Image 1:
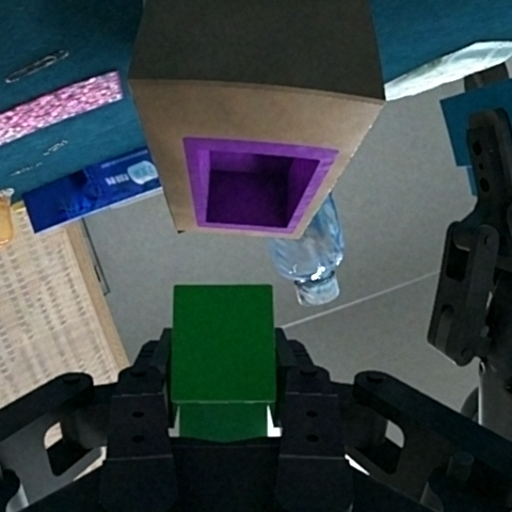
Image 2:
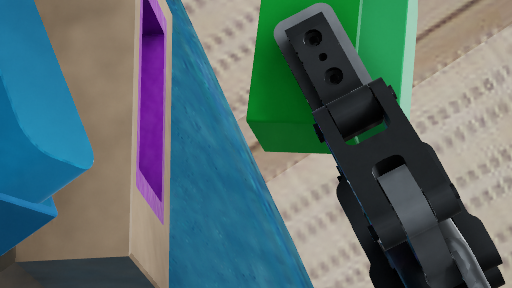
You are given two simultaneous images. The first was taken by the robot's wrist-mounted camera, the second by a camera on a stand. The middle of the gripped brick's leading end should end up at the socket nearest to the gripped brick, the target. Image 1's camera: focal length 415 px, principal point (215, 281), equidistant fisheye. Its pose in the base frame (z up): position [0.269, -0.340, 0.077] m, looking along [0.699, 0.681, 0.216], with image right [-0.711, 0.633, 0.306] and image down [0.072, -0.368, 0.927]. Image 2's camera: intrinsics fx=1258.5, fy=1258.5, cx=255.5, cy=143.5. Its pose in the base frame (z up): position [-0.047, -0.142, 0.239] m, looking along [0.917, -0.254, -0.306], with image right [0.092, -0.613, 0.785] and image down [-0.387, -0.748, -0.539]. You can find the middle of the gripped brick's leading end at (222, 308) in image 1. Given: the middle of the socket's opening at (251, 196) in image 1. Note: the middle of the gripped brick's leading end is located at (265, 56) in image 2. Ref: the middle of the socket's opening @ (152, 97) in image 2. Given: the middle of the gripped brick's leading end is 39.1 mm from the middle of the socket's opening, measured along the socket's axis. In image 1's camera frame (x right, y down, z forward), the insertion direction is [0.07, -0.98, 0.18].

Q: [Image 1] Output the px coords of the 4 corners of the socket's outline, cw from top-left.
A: (197, 149), (321, 159), (286, 228), (205, 222)

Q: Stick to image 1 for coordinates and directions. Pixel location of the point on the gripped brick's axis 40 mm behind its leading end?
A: (223, 415)

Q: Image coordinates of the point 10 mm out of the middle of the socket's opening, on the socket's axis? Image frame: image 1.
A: (250, 222)

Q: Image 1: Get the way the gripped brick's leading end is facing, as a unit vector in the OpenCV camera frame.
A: [0.00, -0.95, 0.30]

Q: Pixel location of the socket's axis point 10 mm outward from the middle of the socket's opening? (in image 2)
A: (180, 95)

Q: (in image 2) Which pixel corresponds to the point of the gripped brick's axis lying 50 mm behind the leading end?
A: (405, 58)

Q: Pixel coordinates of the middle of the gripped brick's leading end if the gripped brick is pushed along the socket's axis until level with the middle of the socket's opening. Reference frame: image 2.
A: (157, 64)

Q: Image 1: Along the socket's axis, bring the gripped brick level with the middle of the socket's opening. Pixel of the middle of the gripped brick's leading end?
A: (229, 210)

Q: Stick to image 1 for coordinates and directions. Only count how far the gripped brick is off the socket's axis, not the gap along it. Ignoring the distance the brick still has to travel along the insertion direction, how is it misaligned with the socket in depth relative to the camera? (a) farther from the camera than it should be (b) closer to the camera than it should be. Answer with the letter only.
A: a

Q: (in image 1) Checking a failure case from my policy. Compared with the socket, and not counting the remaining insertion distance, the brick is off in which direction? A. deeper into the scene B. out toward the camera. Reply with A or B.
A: A

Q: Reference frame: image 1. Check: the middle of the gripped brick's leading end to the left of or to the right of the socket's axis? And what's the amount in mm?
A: Left, 8.0 mm

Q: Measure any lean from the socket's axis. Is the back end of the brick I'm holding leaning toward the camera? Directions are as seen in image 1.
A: Yes.

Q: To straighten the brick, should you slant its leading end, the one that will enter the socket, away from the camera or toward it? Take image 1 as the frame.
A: toward

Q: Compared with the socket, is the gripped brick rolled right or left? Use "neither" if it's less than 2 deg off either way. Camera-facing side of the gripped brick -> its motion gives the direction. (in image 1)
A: neither

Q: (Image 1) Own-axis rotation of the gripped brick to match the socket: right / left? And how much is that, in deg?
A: Right, 1 deg

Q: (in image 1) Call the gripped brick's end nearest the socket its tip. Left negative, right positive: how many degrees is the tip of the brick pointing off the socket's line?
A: -5°

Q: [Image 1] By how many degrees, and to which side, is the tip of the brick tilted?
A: 5° to the left

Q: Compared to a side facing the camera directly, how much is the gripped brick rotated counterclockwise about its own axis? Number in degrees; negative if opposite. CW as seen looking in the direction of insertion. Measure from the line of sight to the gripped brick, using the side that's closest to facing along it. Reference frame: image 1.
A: 0

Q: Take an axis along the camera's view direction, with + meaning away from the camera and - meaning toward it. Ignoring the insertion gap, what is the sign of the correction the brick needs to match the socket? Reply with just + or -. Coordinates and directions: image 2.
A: -

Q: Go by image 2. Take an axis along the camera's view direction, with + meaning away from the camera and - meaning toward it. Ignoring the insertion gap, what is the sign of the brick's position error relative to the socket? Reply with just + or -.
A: +

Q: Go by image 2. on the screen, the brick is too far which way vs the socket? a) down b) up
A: b

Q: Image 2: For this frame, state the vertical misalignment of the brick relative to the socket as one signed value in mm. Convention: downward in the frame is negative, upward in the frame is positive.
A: +11.6 mm
